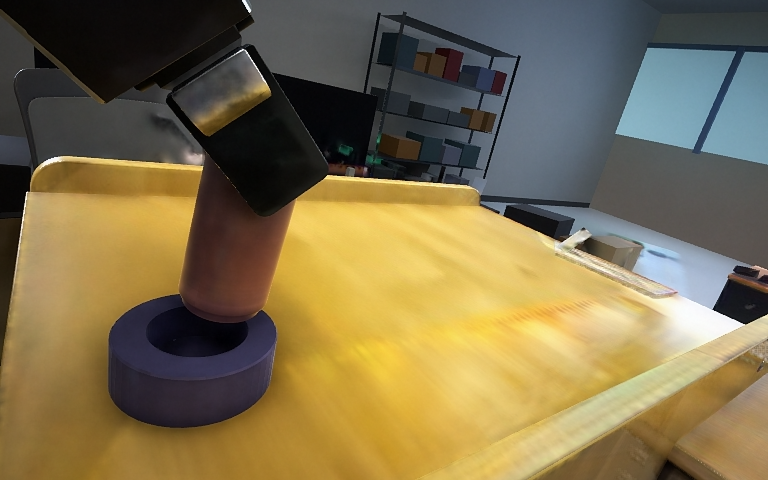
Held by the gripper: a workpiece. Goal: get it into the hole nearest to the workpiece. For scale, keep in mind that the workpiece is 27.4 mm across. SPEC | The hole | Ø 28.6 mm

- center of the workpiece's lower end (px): (222, 301)
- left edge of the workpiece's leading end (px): (180, 296)
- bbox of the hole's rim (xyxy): [145, 305, 248, 357]
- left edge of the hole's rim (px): (146, 327)
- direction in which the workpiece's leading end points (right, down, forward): [-0.33, 0.89, 0.32]
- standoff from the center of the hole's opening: 4.2 mm
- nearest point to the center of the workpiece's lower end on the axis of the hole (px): (200, 316)
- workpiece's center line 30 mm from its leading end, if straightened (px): (231, 214)
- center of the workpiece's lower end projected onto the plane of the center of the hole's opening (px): (220, 312)

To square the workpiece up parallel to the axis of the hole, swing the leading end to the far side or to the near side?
near side

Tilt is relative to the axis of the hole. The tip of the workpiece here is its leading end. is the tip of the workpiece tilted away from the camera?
yes

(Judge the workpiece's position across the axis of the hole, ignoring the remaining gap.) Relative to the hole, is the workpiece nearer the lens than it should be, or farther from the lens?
Farther

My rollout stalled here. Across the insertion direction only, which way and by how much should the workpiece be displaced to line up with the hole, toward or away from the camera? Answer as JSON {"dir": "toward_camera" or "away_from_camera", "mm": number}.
{"dir": "toward_camera", "mm": 9.6}

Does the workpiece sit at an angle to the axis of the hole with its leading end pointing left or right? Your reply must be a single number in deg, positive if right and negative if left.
-6

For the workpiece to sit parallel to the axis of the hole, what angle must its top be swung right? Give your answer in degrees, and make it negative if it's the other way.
-6
